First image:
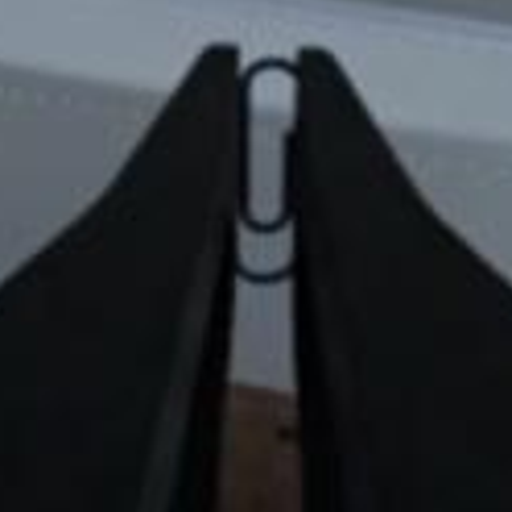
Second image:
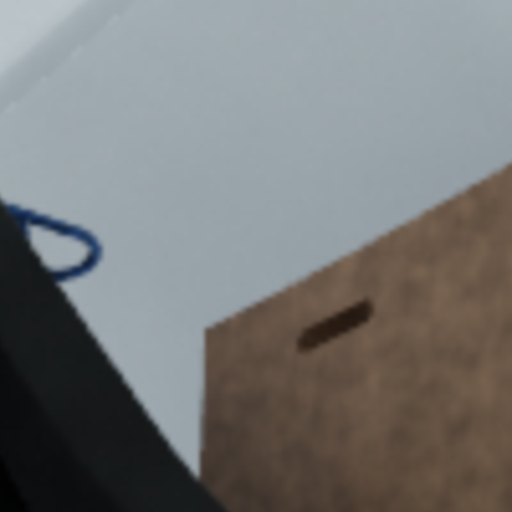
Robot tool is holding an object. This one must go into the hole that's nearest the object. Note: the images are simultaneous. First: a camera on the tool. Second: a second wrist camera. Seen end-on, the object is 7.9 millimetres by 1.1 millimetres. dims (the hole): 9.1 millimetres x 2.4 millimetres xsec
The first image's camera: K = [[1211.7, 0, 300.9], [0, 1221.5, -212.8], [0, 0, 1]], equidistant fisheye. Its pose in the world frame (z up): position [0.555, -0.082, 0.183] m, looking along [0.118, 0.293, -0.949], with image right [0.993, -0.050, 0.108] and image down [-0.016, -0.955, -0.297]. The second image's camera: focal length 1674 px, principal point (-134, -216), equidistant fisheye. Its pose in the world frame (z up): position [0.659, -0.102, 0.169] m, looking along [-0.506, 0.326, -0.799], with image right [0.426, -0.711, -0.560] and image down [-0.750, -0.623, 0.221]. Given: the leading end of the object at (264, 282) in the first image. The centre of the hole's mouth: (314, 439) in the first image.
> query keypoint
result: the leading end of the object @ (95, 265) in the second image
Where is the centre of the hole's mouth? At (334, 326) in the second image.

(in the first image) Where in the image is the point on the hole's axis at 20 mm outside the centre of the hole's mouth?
(354, 315)
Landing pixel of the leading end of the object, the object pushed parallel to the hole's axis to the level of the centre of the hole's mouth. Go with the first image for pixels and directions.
(232, 410)
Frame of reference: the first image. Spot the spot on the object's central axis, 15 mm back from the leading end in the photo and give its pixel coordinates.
(266, 170)
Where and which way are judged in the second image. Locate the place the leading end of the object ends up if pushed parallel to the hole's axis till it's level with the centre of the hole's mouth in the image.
(258, 344)
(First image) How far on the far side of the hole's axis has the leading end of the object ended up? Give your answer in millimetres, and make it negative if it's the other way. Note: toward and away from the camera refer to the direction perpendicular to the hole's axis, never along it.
1.1
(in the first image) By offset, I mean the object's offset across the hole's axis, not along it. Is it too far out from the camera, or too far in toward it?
Too far out from the camera, 1.1 mm.
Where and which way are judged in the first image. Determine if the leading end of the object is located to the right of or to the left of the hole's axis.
Left
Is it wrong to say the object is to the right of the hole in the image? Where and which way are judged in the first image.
Yes
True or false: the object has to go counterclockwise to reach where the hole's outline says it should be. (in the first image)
False.
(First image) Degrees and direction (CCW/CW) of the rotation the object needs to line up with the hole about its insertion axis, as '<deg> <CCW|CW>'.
7.4 CW
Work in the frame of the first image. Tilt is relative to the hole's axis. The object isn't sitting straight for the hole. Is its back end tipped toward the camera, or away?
Toward
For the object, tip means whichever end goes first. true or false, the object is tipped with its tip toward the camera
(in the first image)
false
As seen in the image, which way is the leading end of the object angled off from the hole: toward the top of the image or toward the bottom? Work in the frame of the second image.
top
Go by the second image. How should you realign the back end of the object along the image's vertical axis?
Tilt it up
